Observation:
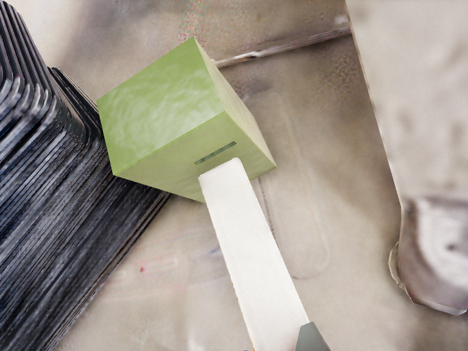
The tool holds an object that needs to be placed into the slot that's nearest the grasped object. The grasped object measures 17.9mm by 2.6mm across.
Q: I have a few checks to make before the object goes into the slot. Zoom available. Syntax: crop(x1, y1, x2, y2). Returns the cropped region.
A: crop(100, 71, 380, 351)
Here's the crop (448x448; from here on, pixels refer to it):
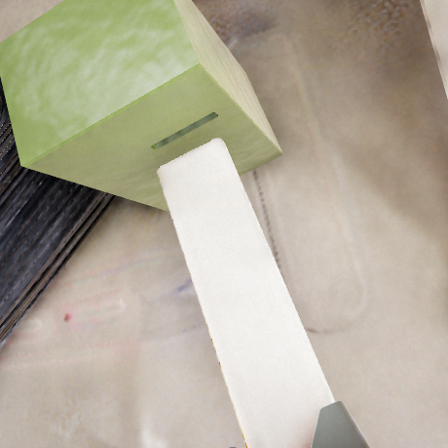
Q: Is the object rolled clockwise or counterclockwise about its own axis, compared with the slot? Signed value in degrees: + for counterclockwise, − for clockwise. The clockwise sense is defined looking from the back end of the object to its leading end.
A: -5
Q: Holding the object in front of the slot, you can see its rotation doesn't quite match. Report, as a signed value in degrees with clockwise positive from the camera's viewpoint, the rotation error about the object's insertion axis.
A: +5 degrees
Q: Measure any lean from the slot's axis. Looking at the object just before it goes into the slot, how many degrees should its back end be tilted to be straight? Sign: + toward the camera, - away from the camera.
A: -8°
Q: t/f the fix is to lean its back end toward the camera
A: false
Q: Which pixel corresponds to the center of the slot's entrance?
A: (184, 131)
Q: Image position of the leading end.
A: (189, 153)
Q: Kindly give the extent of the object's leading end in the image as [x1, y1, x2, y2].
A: [154, 134, 223, 172]
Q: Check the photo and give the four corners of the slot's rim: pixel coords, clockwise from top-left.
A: (149, 146), (214, 111), (219, 116), (155, 150)
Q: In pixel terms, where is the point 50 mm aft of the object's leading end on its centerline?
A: (267, 362)
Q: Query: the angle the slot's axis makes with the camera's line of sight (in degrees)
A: 64°
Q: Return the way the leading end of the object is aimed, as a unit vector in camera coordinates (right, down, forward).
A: [-0.33, -0.81, 0.49]
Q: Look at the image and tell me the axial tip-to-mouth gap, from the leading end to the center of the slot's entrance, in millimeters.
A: 6.0 mm
